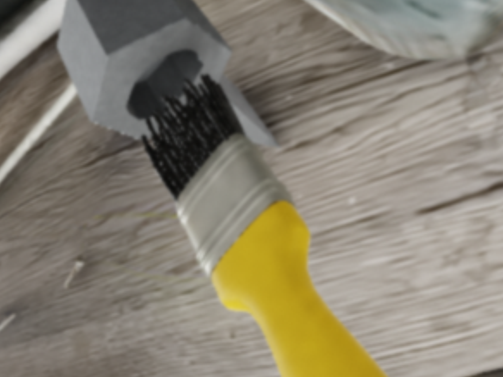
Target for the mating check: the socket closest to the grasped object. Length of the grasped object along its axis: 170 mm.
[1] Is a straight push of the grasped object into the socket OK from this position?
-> Not yet. Swing the grasped object's tail end 2 deg right and 18 deg away from the camera, pivoting on its leading end. Shift the grasped object 4.7 mm away from the camera. Then guide it straight in.
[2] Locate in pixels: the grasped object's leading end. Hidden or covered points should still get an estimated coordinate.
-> [180, 114]
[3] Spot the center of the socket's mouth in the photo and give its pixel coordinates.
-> [162, 85]
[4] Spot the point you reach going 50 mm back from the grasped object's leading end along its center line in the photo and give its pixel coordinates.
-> [239, 223]
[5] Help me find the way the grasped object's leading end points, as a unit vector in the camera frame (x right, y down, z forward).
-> [-0.46, -0.67, 0.59]
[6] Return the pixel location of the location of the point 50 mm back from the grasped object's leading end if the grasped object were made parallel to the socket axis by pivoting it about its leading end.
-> [265, 248]
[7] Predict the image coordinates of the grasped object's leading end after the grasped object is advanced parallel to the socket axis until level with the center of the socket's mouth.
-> [156, 77]
